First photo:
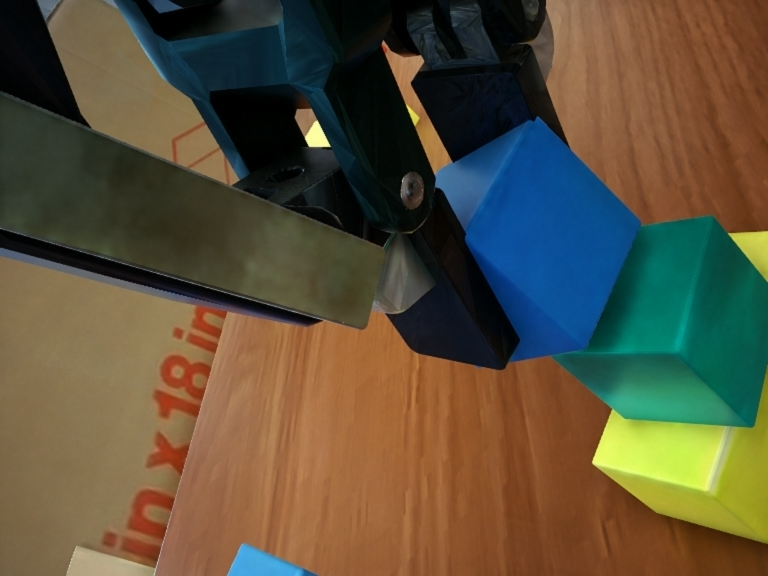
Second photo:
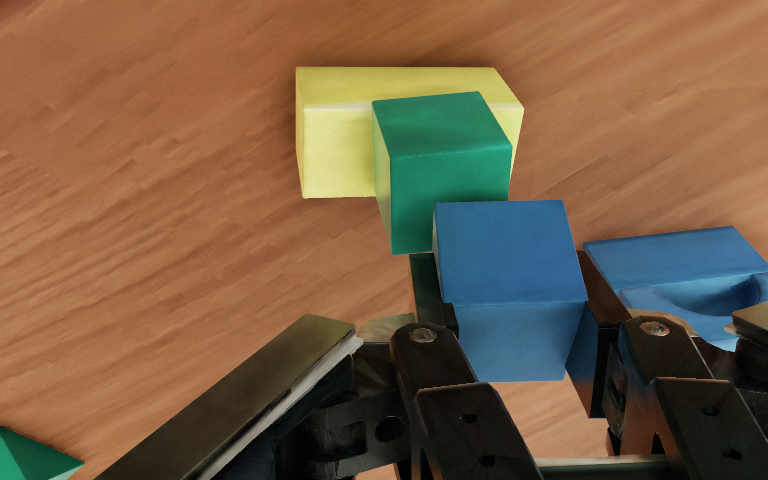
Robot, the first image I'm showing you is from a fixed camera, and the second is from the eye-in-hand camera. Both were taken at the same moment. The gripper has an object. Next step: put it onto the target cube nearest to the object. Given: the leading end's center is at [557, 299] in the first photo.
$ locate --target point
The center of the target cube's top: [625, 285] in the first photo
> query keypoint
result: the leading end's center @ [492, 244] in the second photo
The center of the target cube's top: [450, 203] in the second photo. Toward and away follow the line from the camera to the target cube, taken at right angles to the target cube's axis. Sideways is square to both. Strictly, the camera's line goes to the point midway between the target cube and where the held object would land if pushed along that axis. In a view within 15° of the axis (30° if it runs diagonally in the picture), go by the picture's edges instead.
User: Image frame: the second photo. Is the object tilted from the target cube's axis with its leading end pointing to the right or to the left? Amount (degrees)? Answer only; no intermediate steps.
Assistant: 12 deg right
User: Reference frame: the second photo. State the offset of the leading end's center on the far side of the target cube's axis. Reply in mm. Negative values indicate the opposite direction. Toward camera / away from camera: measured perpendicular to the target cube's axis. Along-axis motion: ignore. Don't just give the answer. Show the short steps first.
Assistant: The second photo: leading end at [492, 244], target cube at [450, 203]
The first photo: leading end at [557, 299], target cube at [625, 285]
Let g be the gap along the axis, d the offset away from the second photo's camera, and s the offset to the right in the second photo
s ≈ 5.1 mm
In the second photo it looks 12.8 mm out along the axis: 0.6 g + 0.8 d - 0.02 s = 12.8
In the first photo it looks -10.5 mm across the axis (right is positive): -0.89 d - 0.46 s = -10.5
Solving: g = 9.3 mm, d = 9.2 mm
Answer: 9.2
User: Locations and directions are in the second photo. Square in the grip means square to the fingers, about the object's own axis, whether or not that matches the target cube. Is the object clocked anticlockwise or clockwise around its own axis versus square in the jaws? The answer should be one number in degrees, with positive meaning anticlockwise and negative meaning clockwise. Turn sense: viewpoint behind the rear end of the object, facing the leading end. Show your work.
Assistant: Across its leading end, its midline runs from [431, 246] to [553, 242]
Square in the fingers, that would run from [431, 245] to [553, 243]
So it's rolled about 1° anticlockwise
Answer: 1
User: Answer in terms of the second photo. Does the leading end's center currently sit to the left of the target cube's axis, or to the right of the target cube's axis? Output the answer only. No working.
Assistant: Right
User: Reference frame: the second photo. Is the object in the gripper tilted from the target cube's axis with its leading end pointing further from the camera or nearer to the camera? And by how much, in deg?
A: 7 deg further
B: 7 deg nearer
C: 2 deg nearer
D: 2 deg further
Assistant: B
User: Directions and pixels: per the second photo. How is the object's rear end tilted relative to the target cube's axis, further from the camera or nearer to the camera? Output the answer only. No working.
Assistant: Further
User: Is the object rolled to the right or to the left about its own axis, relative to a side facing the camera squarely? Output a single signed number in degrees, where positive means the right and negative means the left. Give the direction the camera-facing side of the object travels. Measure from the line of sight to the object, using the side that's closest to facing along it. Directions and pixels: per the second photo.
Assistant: 11
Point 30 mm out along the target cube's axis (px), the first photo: [532, 192]
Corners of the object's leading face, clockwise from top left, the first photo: [534, 259], [644, 222], [587, 351], [477, 369]
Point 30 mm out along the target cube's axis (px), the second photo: [484, 282]
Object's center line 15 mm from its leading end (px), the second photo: [500, 294]
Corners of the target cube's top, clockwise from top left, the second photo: [389, 157], [514, 144], [505, 244], [391, 257]
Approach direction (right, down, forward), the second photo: [-0.16, -0.59, 0.79]
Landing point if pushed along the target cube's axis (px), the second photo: [482, 222]
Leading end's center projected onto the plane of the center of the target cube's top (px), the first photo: [584, 323]
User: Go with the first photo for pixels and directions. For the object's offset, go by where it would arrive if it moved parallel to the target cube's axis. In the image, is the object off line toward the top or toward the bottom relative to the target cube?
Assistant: Toward the bottom
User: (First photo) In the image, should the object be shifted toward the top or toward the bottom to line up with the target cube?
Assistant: Toward the top
